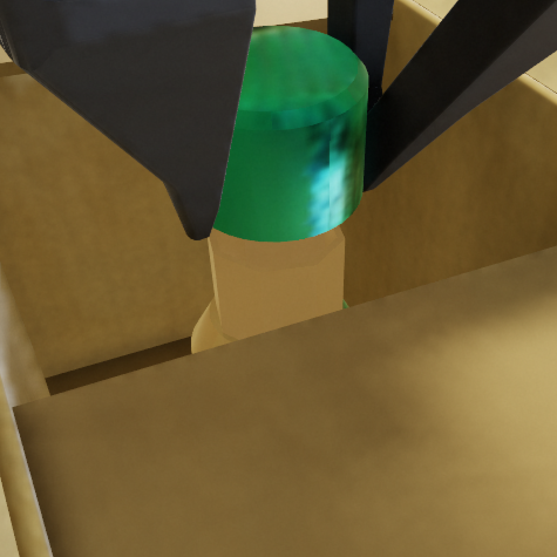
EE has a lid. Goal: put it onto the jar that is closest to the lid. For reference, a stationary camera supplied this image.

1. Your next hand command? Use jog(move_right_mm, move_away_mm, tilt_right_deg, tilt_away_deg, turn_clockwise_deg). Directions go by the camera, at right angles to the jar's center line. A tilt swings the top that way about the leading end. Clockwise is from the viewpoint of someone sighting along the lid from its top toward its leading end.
jog(-0.6, -2.5, 2, 5, 0)

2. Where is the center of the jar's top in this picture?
[275, 230]

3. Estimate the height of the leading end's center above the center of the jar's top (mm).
8 mm

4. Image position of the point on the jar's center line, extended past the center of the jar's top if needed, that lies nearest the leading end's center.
[273, 194]

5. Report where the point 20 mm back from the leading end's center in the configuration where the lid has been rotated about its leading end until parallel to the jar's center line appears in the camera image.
[272, 77]

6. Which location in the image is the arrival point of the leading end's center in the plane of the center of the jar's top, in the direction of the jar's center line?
[278, 223]
